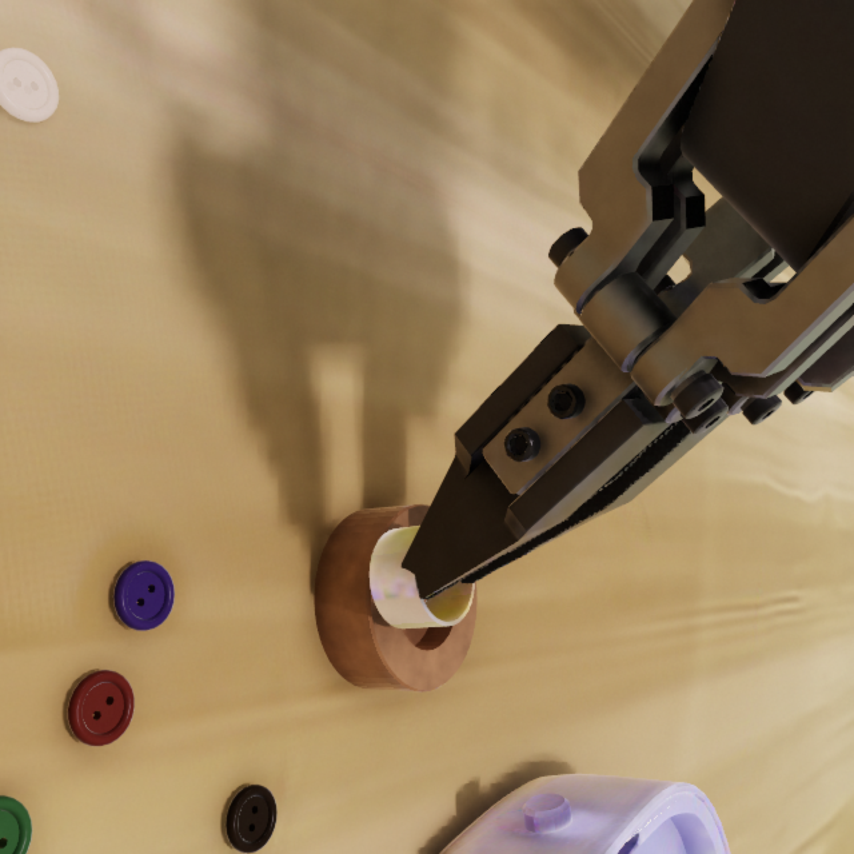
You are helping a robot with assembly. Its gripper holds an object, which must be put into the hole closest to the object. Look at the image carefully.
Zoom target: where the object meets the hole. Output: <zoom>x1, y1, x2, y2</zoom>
<zoom>210, 420, 510, 720</zoom>
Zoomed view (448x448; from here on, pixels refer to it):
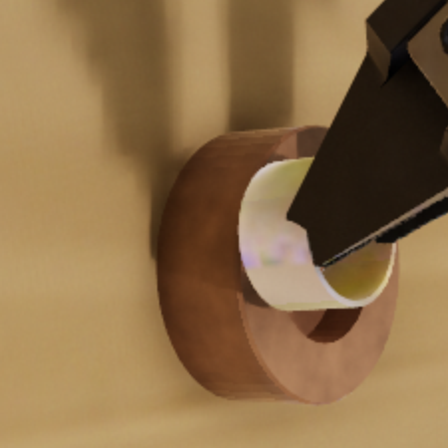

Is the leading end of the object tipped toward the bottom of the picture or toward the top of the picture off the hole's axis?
down

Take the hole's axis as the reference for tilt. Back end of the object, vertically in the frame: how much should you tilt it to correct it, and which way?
3°, down

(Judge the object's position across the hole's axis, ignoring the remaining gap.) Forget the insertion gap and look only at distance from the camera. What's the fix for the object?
Move it away from the camera.

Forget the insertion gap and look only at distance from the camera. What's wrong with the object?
Too close to the camera.

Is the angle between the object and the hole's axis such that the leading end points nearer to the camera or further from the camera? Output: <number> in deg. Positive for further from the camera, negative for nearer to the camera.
1

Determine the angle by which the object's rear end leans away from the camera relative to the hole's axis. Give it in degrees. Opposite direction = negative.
-1

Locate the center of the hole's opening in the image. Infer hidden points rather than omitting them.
[325, 262]

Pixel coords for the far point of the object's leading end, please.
[330, 234]

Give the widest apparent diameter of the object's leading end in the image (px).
149

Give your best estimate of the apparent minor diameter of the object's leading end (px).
91

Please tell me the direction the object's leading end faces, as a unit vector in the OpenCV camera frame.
[-0.80, 0.17, 0.58]

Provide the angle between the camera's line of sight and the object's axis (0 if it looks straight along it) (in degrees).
52

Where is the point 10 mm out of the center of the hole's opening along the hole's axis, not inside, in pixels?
[385, 261]

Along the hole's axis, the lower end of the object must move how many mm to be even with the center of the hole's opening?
3.4 mm

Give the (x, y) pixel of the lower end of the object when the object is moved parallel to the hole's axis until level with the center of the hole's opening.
[266, 236]
